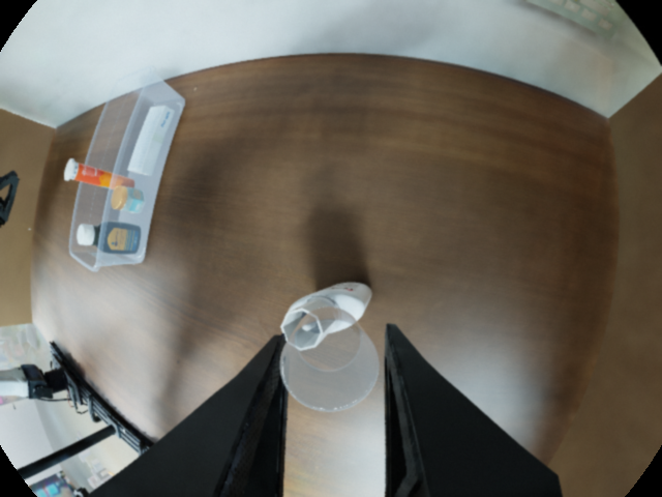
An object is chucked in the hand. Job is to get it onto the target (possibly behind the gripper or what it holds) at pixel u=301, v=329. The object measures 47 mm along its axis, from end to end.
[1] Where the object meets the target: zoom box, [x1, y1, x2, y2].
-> [240, 247, 490, 497]
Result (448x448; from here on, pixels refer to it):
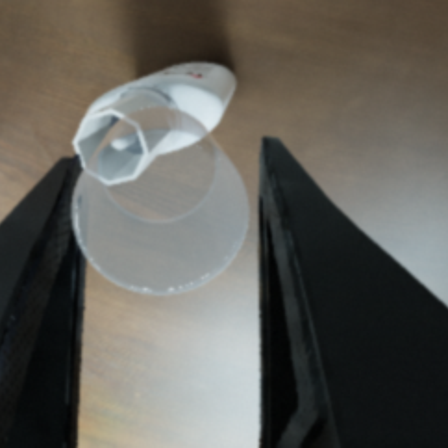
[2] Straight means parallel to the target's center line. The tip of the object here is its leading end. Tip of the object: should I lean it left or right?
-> Right.
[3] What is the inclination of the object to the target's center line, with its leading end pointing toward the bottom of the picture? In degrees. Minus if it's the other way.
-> 6
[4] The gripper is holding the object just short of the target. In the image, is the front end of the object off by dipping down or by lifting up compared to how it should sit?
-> down
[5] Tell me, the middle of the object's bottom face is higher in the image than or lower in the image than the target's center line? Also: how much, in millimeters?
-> 3.3 mm higher
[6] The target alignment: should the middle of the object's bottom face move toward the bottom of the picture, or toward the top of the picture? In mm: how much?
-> 3.3 mm down
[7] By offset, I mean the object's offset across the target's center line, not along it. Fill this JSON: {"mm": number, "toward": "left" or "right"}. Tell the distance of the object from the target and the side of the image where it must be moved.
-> {"mm": 22.4, "toward": "left"}
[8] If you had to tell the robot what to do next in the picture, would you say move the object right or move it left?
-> I'd say move it left.
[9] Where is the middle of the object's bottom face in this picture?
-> x=158, y=166
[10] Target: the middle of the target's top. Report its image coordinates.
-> x=109, y=147
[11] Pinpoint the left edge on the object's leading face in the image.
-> x=97, y=163
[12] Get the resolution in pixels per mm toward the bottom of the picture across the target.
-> 3.0
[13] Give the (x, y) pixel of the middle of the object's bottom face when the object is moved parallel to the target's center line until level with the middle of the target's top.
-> x=177, y=142
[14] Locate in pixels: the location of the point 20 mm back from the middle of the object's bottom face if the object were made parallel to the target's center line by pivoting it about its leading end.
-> x=137, y=191
